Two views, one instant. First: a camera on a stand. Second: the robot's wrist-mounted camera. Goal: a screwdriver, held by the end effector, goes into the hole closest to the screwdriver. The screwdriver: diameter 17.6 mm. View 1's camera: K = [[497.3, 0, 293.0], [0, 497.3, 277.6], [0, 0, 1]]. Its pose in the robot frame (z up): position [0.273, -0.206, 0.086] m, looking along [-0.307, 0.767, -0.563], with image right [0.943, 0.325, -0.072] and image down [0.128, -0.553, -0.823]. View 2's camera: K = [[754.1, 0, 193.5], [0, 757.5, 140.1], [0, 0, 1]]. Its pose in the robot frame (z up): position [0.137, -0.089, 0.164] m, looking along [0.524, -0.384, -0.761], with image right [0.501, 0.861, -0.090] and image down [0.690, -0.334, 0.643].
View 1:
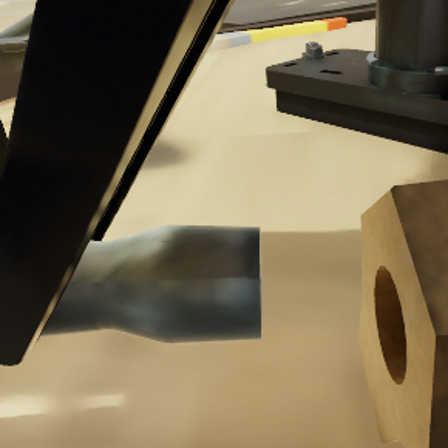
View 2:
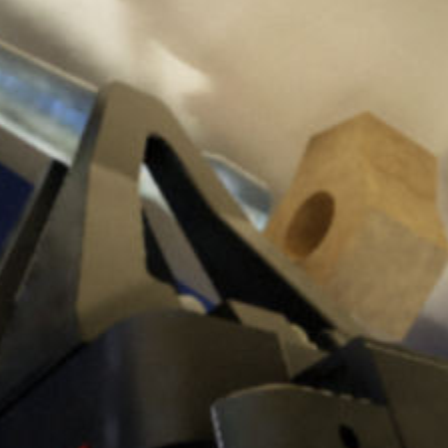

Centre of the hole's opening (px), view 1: [388, 324]
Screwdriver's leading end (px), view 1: [261, 283]
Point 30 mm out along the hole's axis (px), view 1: [203, 348]
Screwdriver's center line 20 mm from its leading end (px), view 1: [126, 285]
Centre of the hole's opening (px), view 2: [308, 225]
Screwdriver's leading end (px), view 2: [246, 217]
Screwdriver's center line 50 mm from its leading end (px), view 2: [58, 113]
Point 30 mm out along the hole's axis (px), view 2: [210, 168]
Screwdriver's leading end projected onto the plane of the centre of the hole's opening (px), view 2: [313, 254]
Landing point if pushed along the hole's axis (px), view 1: [389, 267]
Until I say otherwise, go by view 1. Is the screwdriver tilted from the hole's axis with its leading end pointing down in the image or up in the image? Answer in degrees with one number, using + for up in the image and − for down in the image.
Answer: -6
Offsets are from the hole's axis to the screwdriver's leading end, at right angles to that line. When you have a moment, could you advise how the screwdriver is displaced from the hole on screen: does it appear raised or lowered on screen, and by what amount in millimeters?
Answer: Raised, 8.9 mm
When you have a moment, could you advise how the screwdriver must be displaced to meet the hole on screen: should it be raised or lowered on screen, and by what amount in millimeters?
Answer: Lowered, 8.9 mm
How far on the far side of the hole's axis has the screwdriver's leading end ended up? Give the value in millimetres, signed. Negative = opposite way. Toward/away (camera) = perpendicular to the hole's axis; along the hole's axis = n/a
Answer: -5.4
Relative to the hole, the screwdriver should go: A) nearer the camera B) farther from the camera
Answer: B
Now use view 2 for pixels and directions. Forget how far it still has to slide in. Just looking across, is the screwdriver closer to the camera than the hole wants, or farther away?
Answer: closer
